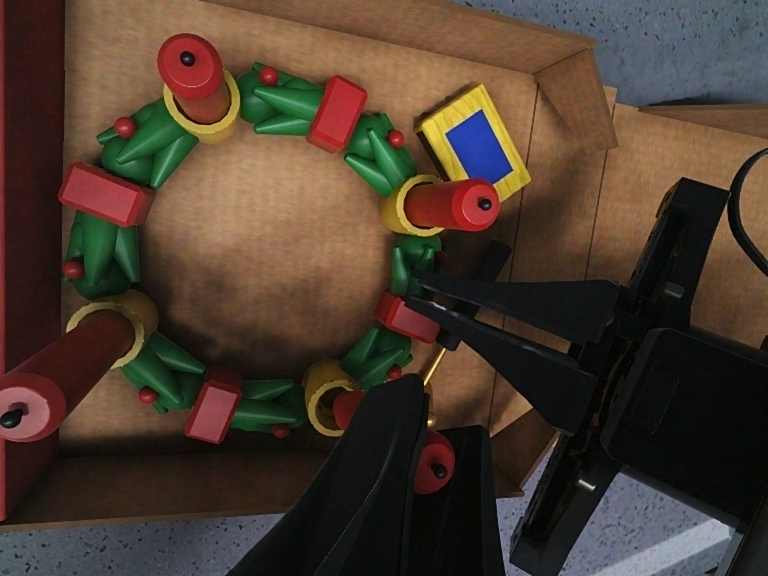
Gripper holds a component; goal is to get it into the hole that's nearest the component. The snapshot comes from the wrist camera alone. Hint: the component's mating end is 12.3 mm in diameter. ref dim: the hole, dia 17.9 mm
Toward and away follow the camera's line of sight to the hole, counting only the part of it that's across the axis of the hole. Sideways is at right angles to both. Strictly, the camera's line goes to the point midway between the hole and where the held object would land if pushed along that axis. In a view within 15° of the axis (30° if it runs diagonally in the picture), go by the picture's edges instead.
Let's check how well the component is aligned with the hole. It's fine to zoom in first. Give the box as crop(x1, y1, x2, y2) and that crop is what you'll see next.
crop(290, 360, 390, 460)
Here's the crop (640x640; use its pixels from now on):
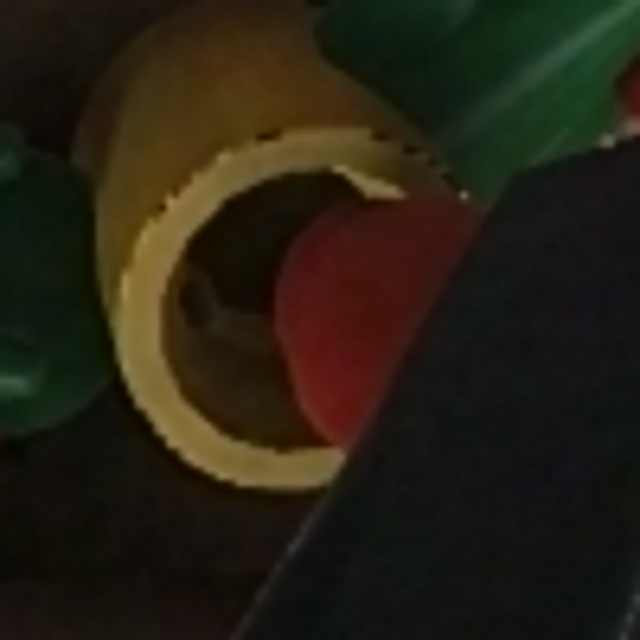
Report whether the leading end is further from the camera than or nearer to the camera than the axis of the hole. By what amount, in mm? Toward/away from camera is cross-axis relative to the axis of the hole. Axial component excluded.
nearer, 1.4 mm
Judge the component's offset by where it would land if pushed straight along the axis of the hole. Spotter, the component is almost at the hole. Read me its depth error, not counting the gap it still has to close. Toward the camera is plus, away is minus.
+1.4 mm
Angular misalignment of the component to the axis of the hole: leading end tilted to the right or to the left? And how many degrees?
left, 11°
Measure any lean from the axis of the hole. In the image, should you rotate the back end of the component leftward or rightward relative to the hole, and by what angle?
Leftward, 11°
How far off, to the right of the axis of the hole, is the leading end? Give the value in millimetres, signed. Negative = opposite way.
3.4
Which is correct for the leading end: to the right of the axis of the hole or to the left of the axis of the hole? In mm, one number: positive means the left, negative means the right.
-3.4
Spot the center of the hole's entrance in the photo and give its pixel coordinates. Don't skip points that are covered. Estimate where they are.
[309, 310]
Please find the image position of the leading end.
[362, 290]
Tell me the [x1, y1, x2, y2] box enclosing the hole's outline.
[161, 170, 453, 450]
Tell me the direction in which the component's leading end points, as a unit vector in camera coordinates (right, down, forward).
[-0.39, 0.00, 0.92]
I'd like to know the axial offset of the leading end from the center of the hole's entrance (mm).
3.7 mm
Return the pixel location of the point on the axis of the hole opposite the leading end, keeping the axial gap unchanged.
[320, 335]
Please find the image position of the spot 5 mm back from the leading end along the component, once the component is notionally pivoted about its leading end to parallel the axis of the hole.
[378, 324]
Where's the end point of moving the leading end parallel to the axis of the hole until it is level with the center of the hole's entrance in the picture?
[350, 267]
